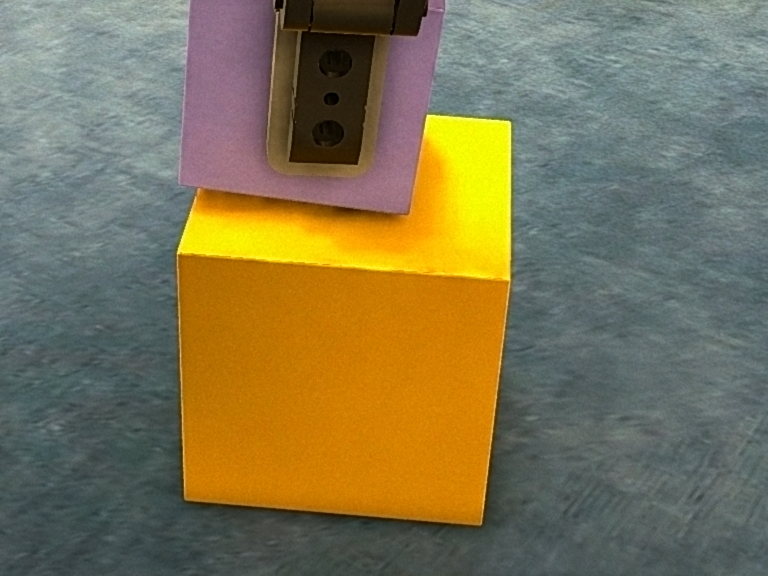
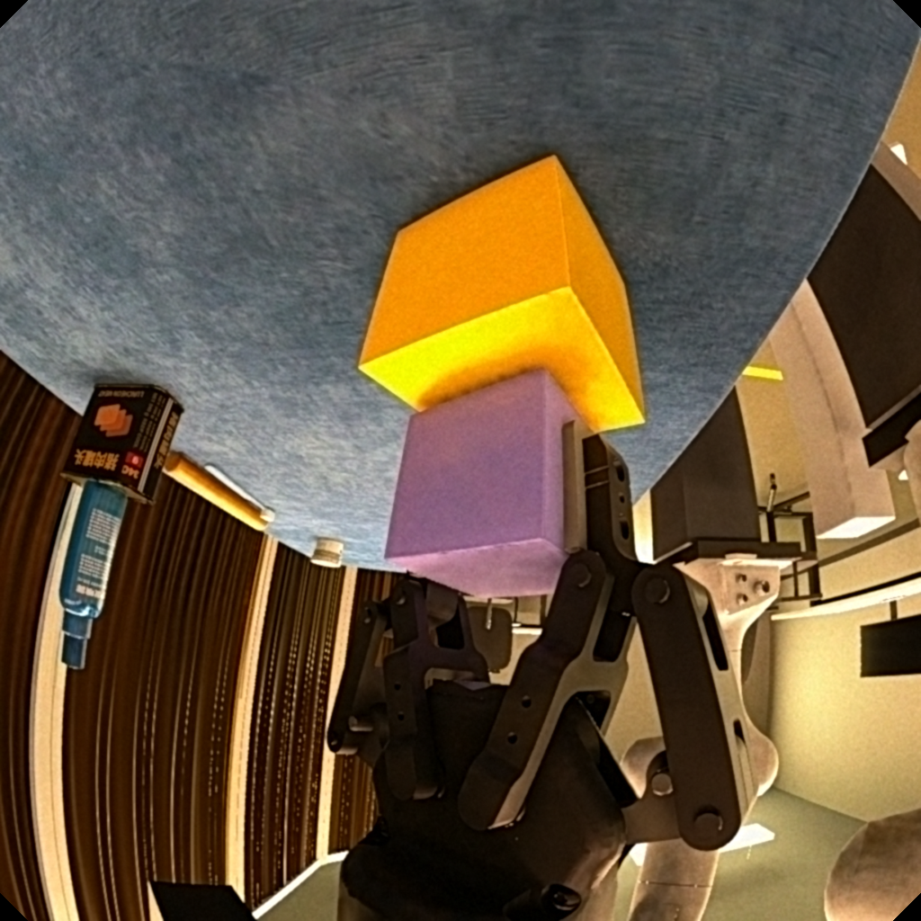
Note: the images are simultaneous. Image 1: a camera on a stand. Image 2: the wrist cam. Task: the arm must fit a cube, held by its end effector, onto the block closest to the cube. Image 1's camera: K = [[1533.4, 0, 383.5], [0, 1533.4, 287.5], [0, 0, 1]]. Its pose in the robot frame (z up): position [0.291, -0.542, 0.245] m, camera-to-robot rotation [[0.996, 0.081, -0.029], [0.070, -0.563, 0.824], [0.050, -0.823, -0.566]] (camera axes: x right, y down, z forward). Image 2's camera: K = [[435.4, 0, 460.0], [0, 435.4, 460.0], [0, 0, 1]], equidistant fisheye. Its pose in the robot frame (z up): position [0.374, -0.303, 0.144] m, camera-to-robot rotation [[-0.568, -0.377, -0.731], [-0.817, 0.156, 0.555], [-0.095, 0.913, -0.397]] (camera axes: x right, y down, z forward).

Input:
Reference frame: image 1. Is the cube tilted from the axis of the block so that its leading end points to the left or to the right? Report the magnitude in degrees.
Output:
5° left
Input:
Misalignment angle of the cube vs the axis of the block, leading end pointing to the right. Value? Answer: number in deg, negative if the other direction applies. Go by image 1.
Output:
-5
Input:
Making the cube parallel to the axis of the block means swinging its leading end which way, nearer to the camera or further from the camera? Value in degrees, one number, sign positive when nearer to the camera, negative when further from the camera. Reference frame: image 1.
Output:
3
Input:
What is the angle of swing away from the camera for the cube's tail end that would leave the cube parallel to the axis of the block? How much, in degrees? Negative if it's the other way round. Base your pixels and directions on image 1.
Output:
3
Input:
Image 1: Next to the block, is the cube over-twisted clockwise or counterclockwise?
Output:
counterclockwise
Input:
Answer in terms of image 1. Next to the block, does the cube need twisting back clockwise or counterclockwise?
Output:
clockwise
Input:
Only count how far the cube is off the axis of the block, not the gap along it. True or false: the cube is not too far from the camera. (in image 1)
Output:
False
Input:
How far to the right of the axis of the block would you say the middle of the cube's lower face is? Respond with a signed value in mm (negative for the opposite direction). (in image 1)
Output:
-12.5
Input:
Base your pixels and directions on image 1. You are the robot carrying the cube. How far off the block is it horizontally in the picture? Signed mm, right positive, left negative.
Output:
-12.5 mm
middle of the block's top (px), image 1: x=357, y=181
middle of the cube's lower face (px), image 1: x=303, y=139
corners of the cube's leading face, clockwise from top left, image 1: x=207, y=70, x=414, y=98, x=409, y=216, x=177, y=186
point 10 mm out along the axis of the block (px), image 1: x=358, y=142
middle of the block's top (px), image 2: x=512, y=394
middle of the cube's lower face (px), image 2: x=512, y=432
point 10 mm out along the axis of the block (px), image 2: x=510, y=422
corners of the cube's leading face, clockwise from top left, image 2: x=409, y=415, x=543, y=365, x=606, y=449, x=490, y=477
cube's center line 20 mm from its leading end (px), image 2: x=509, y=485
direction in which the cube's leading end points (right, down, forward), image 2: [0.10, -0.87, 0.49]
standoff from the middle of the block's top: 5.7 mm
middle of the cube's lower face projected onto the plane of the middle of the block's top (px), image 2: x=513, y=417
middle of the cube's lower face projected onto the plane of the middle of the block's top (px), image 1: x=302, y=161
